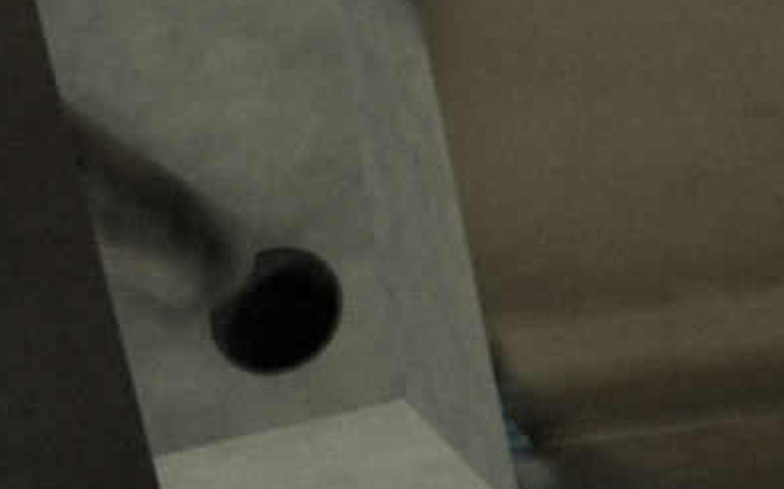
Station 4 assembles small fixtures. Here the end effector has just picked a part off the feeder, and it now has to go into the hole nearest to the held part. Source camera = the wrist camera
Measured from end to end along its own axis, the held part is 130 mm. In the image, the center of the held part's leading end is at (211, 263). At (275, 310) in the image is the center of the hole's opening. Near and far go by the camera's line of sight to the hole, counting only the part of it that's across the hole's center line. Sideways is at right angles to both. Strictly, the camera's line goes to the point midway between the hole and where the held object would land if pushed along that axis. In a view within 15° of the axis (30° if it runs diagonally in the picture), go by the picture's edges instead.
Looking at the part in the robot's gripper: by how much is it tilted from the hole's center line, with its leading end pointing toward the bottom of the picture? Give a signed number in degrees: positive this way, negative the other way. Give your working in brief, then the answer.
Leading end at (211, 263)
20 mm back along its center line: (101, 198)
If it were straight, that would be at (117, 171)
The difference has a component of 30.0 px toward the bottom of the picture
At about 12.05 px/mm, that's 30.0 / 12.05 = 2.5 mm
Its back end leans asin(2.5 / 20) = 7° that way, so its leading end points toward the top of the picture
So: -7
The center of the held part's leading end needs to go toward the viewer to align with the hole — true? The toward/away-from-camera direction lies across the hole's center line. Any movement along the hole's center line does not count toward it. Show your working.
Leading end at (211, 263), hole at (275, 310)
Gap along the axis ≈ 4.9 mm
Pushed straight in, it lands at (232, 283)
Its miss has a component of 49.5 px away from the viewer
Scale that way ≈ 9.61 px/mm
Offset = 49.5 / 9.61 = 5.2 mm
So: yes
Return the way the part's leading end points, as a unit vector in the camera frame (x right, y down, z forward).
[0.56, 0.36, 0.75]
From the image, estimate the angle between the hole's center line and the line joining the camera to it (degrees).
30°
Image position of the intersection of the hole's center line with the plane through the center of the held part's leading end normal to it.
(254, 290)
